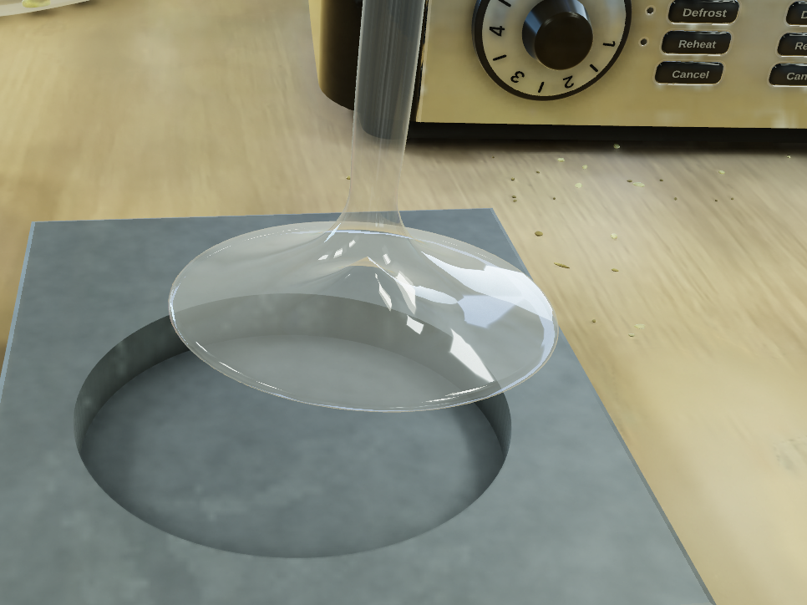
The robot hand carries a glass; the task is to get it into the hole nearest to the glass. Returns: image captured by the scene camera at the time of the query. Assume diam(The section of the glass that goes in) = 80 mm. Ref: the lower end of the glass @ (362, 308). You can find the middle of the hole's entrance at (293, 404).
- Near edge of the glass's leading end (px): (364, 414)
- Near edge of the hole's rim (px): (280, 557)
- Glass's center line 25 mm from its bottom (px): (373, 195)
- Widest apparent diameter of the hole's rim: 438 px
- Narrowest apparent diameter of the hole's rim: 262 px
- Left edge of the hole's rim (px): (78, 395)
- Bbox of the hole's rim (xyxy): [73, 293, 511, 556]
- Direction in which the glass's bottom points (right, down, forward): [-0.06, 0.86, 0.51]
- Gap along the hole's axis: 6.5 mm
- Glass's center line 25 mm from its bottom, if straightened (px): (369, 198)
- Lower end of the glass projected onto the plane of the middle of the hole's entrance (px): (361, 334)
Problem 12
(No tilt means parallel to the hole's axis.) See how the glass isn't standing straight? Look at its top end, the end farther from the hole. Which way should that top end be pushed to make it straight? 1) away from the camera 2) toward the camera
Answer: 2
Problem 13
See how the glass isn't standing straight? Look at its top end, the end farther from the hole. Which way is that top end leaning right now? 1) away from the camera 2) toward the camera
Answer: 1
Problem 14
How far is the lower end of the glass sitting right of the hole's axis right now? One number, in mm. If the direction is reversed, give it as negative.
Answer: 12.9
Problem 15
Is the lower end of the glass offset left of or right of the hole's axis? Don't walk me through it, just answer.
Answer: Right
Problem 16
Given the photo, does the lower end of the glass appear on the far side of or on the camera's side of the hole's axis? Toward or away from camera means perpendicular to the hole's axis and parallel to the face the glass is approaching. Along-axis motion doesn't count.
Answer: Far side
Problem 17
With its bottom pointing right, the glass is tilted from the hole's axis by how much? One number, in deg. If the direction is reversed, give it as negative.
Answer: -1.7
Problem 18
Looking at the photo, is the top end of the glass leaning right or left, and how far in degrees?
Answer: Right, 1.7°
